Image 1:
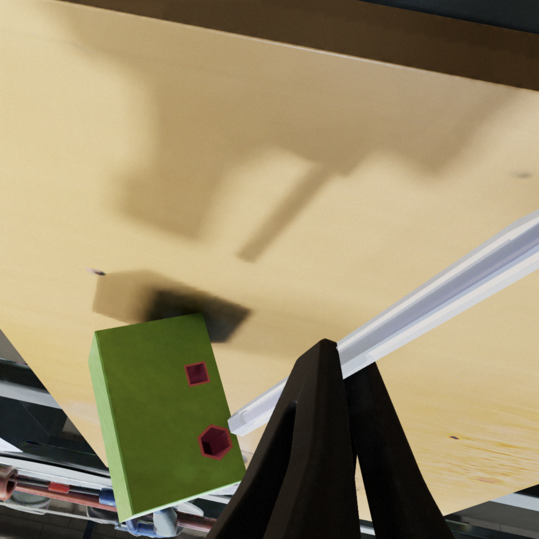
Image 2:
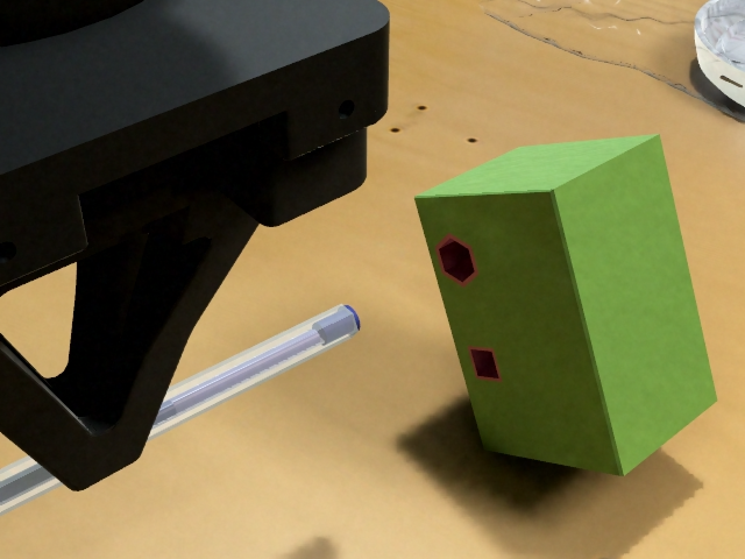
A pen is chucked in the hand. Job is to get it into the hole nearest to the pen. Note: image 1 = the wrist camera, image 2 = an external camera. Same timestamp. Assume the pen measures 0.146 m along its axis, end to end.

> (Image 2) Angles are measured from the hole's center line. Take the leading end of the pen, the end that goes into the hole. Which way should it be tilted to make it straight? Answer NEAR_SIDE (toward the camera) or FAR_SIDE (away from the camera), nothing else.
FAR_SIDE
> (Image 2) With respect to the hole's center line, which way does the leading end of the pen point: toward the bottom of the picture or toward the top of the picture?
down
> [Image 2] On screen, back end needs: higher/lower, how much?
Lower, 2°
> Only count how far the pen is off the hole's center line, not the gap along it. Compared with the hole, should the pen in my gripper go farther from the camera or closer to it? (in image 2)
It should go farther from the camera.
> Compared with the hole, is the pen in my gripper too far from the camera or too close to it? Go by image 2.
It's too close to the camera.
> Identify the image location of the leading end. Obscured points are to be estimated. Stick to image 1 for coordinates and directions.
(237, 426)
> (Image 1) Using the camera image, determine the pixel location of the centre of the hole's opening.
(215, 442)
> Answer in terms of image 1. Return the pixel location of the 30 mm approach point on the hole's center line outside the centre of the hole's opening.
(237, 426)
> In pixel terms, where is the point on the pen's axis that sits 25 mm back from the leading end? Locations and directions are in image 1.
(268, 407)
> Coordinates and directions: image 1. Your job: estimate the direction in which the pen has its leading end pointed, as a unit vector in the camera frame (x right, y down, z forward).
[-0.40, 0.44, 0.80]
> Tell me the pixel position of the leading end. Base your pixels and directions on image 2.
(351, 316)
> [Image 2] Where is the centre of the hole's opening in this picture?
(456, 260)
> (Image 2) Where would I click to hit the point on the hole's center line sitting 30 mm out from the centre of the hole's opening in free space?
(366, 308)
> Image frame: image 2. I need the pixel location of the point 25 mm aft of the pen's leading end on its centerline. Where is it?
(258, 362)
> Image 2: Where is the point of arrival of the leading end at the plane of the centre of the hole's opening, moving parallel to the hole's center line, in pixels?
(461, 257)
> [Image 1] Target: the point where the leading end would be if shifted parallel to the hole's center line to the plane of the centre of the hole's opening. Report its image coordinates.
(210, 445)
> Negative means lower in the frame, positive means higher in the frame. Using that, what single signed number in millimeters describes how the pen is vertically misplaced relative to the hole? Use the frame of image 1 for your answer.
-1 mm
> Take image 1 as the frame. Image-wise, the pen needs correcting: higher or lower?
Higher
